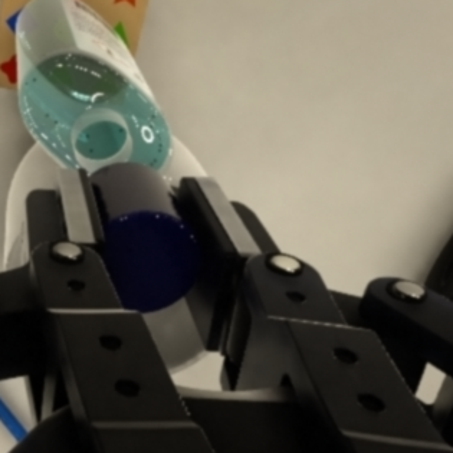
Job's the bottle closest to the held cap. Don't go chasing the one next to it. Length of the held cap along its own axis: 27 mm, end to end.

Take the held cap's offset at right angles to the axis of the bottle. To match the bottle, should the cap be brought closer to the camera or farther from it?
Closer
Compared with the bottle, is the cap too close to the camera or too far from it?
Too far
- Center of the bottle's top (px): (99, 134)
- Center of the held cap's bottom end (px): (122, 207)
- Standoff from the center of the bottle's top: 32.3 mm
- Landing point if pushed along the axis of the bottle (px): (105, 154)
